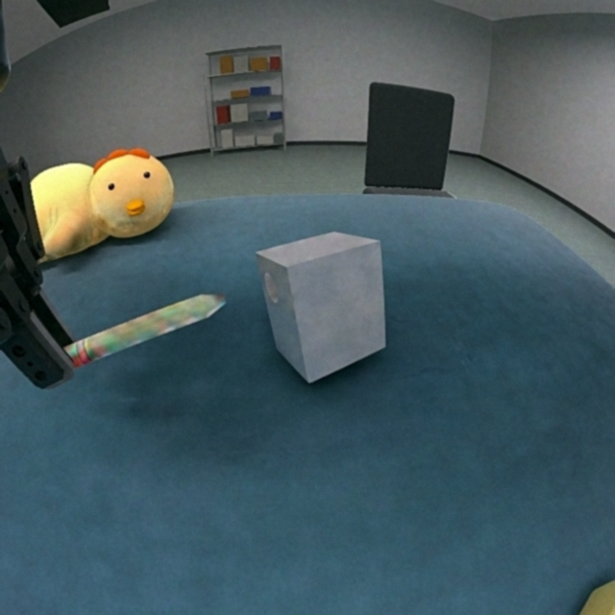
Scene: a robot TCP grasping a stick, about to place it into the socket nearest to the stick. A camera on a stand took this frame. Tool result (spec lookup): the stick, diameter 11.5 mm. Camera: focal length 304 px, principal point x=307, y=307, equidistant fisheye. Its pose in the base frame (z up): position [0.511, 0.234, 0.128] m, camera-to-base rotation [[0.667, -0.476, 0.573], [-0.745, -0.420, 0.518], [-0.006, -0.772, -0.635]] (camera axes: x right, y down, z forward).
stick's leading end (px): x=225, y=298
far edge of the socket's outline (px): x=266, y=289
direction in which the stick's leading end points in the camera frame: [0.87, -0.33, 0.36]
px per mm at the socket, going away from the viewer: 0.6
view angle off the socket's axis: 73.4°
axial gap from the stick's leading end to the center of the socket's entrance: 2.11 cm
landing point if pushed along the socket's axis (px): x=264, y=285
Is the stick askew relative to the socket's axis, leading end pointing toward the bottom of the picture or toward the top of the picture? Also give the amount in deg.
up, 1.2°
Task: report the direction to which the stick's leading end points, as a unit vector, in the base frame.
[0.95, -0.32, 0.02]
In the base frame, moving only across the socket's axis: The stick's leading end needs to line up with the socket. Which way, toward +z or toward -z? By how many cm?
+z, 0.50 cm
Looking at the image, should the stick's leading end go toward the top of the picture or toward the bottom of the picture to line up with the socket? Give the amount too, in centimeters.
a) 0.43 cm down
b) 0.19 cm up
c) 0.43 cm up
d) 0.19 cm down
d
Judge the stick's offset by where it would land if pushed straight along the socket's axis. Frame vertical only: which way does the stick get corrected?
Toward the bottom
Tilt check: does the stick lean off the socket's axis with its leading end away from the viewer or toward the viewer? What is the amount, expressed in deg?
toward, 0.7°
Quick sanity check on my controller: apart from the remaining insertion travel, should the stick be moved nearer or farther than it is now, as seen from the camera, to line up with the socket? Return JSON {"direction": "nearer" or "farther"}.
{"direction": "nearer"}
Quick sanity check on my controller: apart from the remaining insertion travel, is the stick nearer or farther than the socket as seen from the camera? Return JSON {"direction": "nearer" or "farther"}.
{"direction": "farther"}
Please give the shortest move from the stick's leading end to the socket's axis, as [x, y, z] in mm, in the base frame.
[-3.2, -9.3, 5.0]
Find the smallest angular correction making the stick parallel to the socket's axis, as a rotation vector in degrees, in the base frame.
[0, 1, 0]
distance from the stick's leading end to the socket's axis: 1.10 cm
